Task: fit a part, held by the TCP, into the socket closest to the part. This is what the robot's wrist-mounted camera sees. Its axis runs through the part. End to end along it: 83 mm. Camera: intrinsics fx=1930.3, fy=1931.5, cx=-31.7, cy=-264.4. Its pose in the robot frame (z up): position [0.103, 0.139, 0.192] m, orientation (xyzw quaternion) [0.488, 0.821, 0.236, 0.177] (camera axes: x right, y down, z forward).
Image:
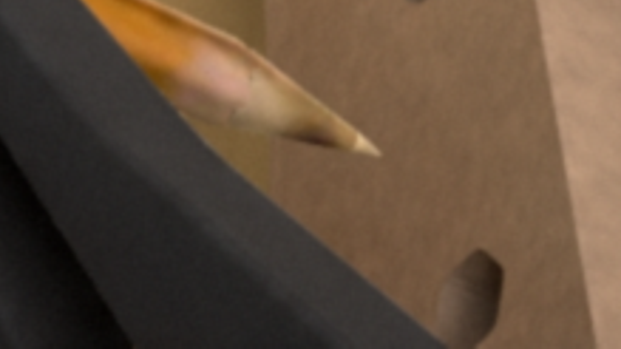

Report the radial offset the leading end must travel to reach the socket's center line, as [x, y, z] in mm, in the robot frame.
[4.0, 0.0, 8.1]
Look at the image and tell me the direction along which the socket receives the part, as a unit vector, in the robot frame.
[0.00, 1.00, 0.00]
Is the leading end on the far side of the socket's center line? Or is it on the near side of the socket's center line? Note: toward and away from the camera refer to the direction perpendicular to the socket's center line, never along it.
far side
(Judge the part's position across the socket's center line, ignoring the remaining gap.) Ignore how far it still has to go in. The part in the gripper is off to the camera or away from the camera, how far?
Away from the camera, 3.6 mm.
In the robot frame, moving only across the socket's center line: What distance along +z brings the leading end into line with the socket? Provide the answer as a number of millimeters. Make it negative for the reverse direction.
8.1
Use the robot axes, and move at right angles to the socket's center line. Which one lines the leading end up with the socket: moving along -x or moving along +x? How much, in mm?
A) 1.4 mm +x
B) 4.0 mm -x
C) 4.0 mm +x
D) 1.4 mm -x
C
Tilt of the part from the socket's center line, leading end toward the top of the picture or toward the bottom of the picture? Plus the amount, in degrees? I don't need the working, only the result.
down, 2 degrees
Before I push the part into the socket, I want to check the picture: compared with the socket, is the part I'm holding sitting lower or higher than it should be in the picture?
higher
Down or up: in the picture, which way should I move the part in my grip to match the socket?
down
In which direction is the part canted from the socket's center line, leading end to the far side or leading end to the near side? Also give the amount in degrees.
near side, 2 degrees
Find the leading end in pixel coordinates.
(383, 156)
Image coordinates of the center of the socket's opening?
(468, 303)
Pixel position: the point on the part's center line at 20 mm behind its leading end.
(175, 57)
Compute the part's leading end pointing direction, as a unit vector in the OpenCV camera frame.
[0.88, 0.44, 0.18]
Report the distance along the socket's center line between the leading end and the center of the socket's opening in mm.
9.8 mm
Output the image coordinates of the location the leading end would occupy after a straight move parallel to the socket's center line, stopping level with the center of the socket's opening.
(481, 198)
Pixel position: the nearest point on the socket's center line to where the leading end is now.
(367, 261)
